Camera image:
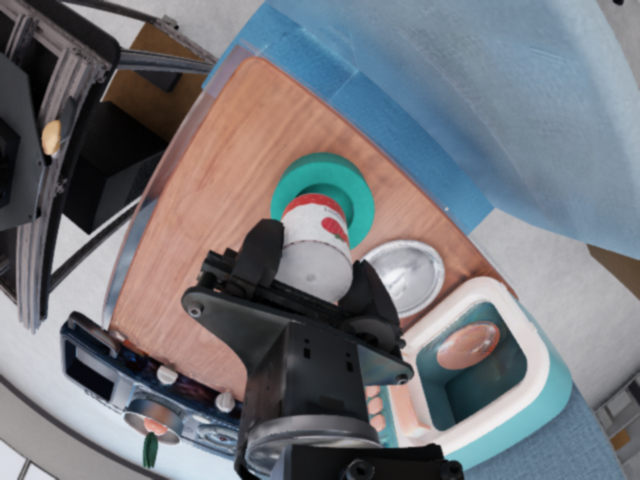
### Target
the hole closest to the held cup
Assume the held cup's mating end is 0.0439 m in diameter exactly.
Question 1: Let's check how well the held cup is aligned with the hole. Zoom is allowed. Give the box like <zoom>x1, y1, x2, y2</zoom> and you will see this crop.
<zoom>220, 170, 370, 320</zoom>
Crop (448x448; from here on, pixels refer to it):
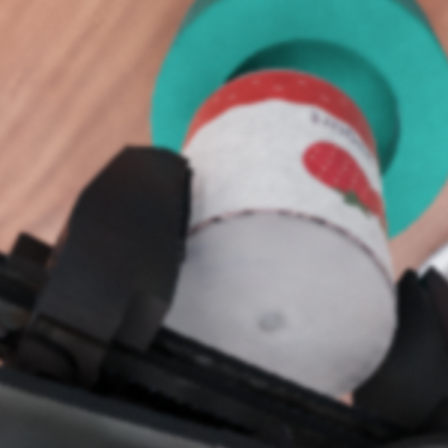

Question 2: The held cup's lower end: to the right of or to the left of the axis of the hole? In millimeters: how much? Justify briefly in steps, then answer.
Leading end at (280, 155), hole at (306, 129)
Gap along the axis ≈ 16.8 mm
Pushed straight in, it lands at (281, 126)
Its miss has a component of 25.2 px left
Scale that way ≈ 4.07 px/mm
Offset = 25.2 / 4.07 = 6.2 mm
Answer: left, 6.2 mm

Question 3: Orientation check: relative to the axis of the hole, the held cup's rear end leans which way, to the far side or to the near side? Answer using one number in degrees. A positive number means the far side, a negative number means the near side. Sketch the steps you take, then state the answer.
Leading end at (280, 155)
50 mm back along its center line: (271, 288)
If it were straight, that would be at (275, 271)
The difference has a component of 17.0 px to the far side
At about 4.68 px/mm, that's 17.0 / 4.68 = 3.6 mm
Its rear end leans asin(3.6 / 50) = 4° that way, so its leading end points to the near side
Answer: +4

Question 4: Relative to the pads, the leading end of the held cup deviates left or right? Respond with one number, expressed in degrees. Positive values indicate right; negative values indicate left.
0

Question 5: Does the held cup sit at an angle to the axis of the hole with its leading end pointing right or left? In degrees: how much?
right, 1°

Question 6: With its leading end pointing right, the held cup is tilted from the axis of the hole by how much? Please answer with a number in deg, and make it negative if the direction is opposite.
+1

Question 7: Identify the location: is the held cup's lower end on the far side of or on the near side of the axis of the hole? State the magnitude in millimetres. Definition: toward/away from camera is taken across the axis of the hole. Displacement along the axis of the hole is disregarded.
near side, 0.6 mm
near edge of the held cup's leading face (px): (280, 68)
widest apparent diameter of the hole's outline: 189 px
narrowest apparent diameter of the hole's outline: 173 px
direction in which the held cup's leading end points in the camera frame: [0.01, -0.53, 0.85]
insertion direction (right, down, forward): [0.00, -0.47, 0.88]
